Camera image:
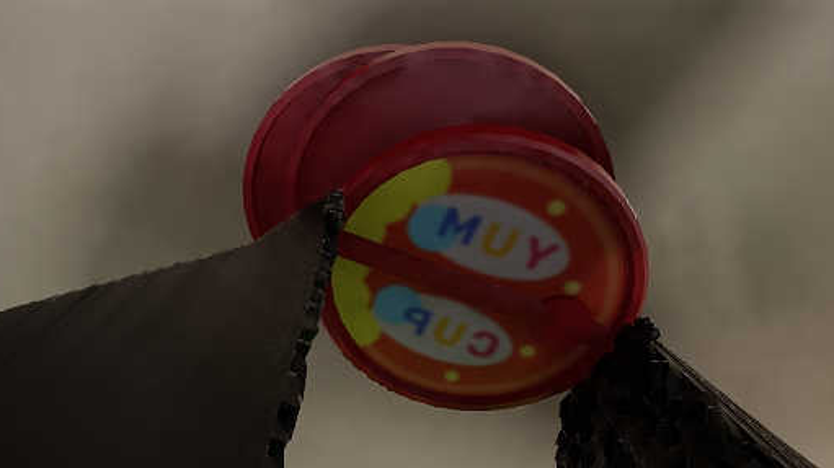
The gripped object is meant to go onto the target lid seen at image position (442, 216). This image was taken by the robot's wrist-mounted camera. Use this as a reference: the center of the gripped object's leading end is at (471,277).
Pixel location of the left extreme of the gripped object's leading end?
(315,275)
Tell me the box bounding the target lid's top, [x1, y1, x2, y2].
[283, 48, 613, 344]
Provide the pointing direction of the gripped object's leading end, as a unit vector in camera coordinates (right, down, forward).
[0.16, -0.55, 0.82]
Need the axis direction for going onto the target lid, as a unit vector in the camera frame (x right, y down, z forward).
[0.17, -0.54, 0.83]
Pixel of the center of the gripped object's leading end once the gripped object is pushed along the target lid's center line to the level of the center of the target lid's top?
(471,270)
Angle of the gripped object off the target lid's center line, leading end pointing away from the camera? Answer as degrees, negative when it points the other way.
-1
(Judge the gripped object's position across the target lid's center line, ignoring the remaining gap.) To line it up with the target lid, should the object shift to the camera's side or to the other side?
the camera's side
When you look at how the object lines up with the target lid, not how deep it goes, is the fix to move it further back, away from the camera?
No
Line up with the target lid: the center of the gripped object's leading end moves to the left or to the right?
Left
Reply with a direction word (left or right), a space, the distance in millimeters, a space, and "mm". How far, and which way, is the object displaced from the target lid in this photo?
right 5 mm
